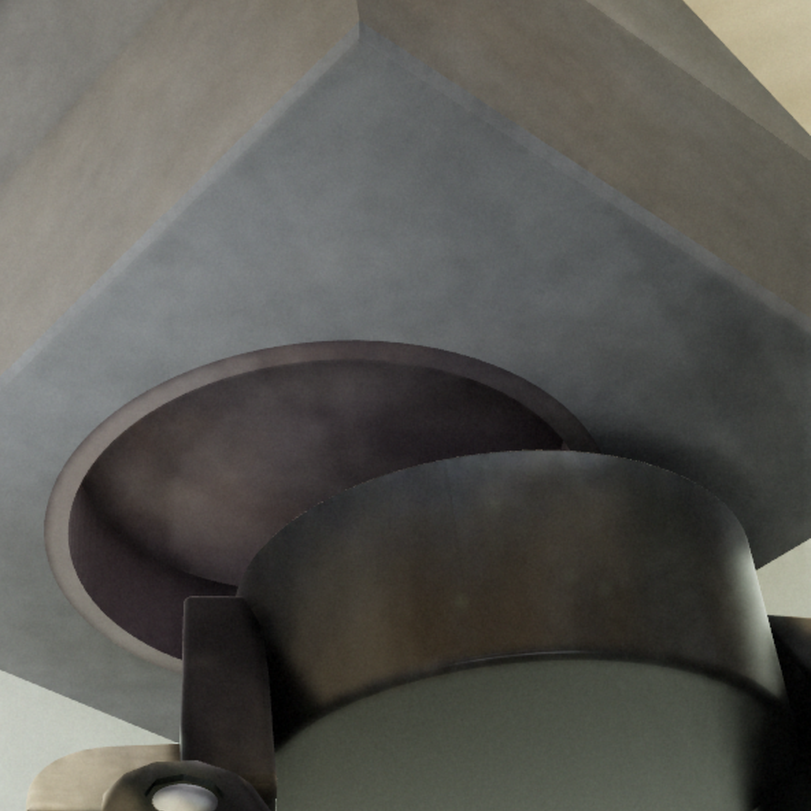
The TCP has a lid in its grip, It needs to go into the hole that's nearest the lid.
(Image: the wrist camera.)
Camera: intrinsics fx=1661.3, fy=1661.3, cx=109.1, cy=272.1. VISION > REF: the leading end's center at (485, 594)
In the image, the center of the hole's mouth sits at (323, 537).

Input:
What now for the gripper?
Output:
Swing the lid's tail end 5.1° to the near side, pivoting on its leading end. Move the lid 15.1 mm left and 4.0 mm to the near side. Then guide it straight in.
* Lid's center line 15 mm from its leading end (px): (509, 736)
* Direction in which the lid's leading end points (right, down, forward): [0.00, -0.75, 0.66]
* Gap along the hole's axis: 5.8 mm
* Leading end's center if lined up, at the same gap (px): (327, 584)
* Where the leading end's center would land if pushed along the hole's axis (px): (477, 546)
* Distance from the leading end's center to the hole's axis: 15.6 mm
